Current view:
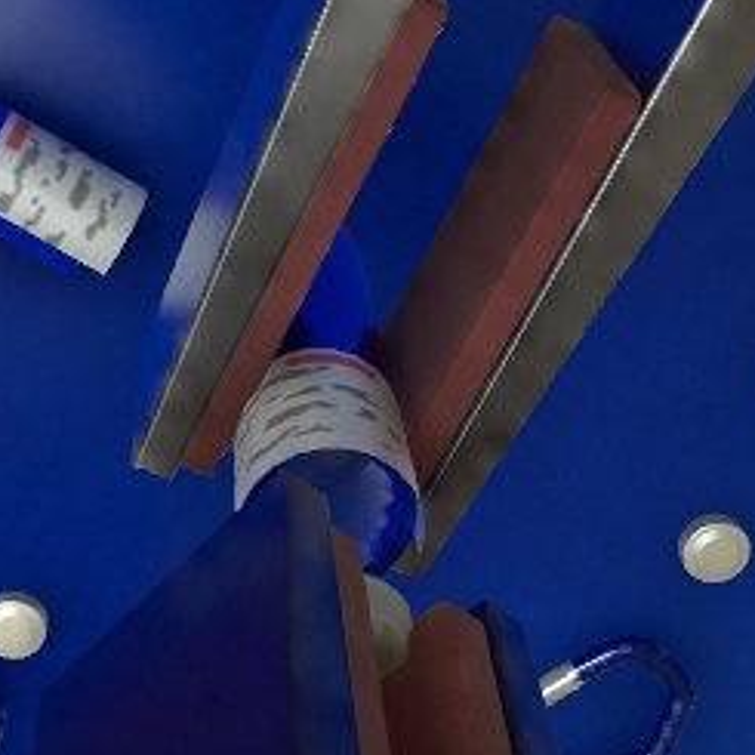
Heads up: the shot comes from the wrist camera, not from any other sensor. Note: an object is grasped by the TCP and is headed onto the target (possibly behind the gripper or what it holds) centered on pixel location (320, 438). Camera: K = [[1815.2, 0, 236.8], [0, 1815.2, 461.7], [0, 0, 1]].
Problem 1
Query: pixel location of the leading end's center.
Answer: (340, 610)
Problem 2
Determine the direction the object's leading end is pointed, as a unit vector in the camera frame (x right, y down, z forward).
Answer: [0.13, -0.74, 0.66]
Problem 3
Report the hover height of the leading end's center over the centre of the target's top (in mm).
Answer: 31.8 mm
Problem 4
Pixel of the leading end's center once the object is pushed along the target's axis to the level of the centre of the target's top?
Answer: (318, 412)
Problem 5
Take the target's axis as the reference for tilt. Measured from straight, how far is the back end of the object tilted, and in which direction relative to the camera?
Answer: 23°, away from the camera
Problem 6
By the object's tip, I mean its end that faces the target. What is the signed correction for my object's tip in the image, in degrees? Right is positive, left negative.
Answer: -11°
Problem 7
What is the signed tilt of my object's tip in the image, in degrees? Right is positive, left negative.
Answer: 11°
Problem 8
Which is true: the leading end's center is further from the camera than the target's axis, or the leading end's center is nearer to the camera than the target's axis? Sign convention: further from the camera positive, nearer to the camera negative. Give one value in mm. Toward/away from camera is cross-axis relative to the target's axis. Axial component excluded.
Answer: -2.2
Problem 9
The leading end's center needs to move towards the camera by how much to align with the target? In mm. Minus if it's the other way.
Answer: -2.2
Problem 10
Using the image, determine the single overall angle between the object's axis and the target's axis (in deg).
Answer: 25 deg
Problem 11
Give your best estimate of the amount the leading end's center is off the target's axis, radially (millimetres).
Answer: 2.2 mm
